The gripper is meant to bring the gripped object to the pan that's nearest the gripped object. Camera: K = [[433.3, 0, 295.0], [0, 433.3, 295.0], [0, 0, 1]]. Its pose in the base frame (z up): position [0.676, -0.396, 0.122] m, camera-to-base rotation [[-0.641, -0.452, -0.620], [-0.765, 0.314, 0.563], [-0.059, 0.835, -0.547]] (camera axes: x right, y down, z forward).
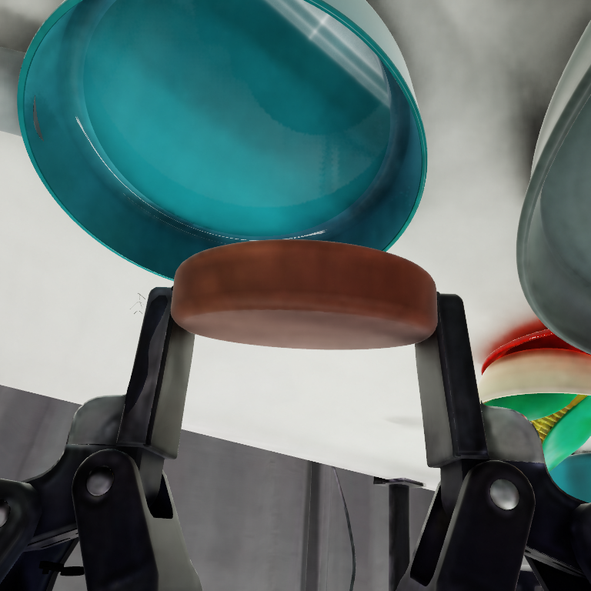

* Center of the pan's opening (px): (228, 190)
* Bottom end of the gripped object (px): (306, 282)
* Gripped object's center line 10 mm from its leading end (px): (305, 320)
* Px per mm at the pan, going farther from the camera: 2.5
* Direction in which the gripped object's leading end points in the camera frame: [0.05, -0.97, 0.24]
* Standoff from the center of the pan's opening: 31.6 mm
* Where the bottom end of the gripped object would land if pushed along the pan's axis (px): (311, 194)
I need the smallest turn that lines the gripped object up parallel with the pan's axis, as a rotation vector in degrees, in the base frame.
[12, 15, 0]
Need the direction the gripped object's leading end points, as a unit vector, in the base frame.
[0.26, -0.21, -0.94]
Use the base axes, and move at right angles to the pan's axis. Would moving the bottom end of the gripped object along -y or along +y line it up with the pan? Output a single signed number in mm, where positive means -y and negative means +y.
-18.6
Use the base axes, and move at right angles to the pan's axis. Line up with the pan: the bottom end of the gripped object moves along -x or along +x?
+x
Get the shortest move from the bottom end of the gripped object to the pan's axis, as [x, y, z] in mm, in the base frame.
[16.1, 18.6, 0.0]
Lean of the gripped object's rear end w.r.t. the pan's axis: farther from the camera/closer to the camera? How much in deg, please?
Farther, 19°
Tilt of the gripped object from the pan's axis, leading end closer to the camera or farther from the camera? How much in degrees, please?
Closer, 19°
